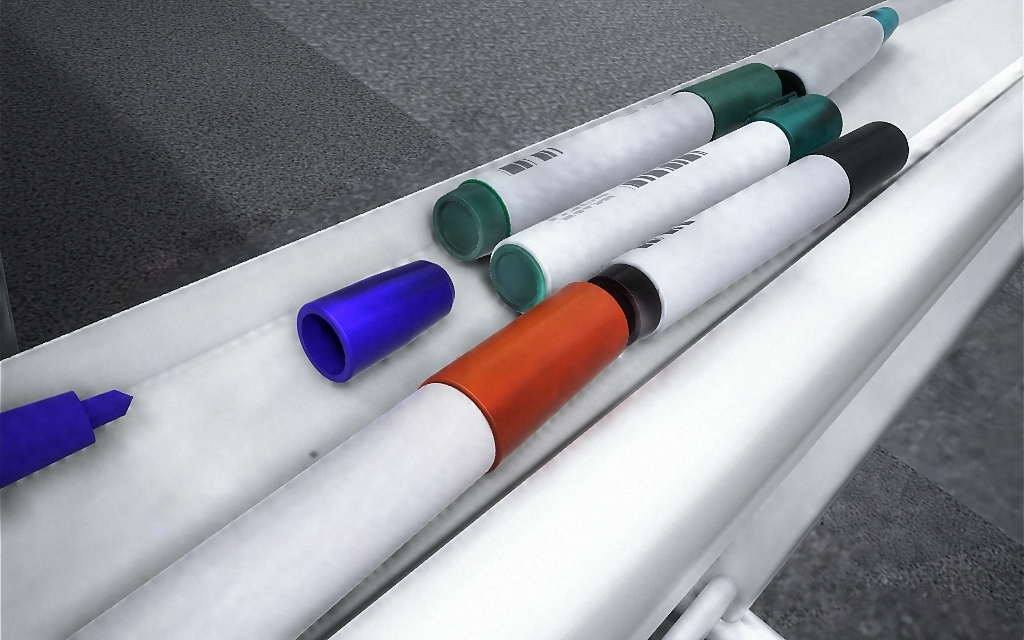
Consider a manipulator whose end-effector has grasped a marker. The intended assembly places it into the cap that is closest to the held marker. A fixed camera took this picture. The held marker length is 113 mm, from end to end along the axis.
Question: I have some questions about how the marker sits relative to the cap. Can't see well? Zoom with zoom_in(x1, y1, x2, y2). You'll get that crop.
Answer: zoom_in(0, 100, 500, 600)
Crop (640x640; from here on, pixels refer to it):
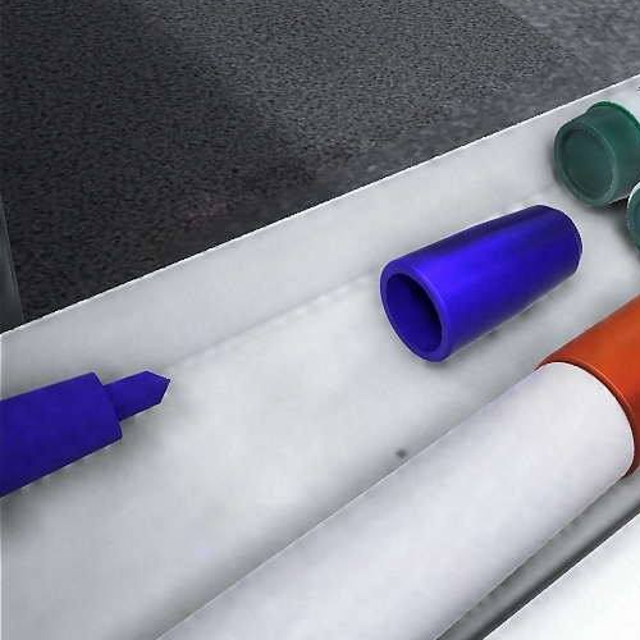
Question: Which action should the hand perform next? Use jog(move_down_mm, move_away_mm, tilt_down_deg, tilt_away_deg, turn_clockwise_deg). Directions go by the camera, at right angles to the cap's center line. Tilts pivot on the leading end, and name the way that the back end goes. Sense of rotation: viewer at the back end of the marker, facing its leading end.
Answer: jog(6.0, 4.0, 4, -7, 0)
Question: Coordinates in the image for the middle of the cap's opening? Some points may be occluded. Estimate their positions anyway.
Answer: [413, 313]
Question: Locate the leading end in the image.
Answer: [171, 379]
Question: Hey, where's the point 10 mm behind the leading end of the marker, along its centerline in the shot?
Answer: [78, 416]
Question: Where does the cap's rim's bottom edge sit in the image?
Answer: [433, 351]
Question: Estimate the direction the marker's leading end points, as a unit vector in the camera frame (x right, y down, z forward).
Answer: [0.76, -0.35, 0.56]
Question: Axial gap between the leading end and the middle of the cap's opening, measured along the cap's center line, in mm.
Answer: 33.3 mm
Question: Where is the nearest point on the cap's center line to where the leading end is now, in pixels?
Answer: [186, 430]
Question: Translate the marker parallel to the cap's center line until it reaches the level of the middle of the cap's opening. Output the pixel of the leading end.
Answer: [406, 267]
